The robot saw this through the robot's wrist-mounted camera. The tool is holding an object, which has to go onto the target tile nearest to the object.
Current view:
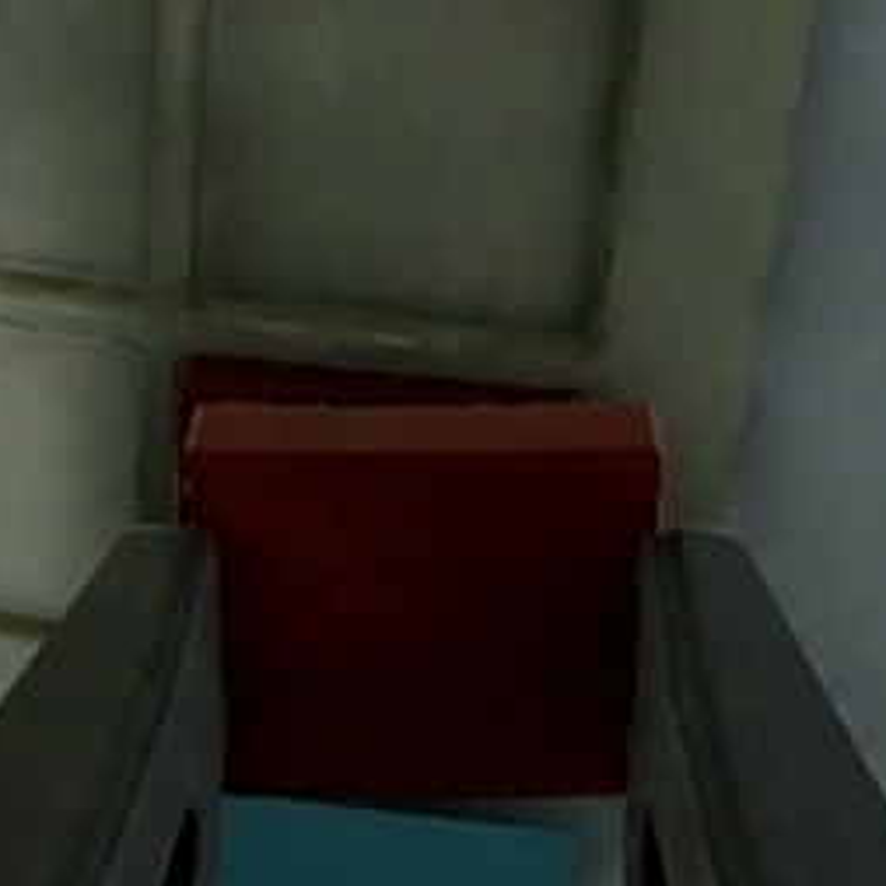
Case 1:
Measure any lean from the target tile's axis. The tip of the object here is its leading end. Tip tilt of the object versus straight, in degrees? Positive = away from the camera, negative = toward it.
+1.9°
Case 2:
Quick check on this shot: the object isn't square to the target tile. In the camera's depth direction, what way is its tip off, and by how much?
Away from the camera, 1.9°
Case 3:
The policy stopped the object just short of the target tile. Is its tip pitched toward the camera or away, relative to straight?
Its tip is pitched away from the camera.
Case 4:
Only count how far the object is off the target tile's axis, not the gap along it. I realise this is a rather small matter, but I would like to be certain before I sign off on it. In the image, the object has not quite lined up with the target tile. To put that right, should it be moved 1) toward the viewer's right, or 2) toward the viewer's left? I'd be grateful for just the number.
2
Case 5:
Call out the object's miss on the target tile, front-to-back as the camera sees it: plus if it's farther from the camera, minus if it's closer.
-7 mm
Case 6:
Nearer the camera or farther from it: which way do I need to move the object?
Farther from it.
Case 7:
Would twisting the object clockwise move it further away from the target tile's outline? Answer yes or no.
No
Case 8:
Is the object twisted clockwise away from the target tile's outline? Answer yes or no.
No
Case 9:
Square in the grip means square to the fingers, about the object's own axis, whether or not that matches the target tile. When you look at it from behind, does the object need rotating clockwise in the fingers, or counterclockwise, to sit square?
clockwise
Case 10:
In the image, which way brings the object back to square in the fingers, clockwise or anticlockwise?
clockwise
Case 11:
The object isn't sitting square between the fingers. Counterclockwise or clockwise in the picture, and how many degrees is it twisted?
Counterclockwise, 2.2°
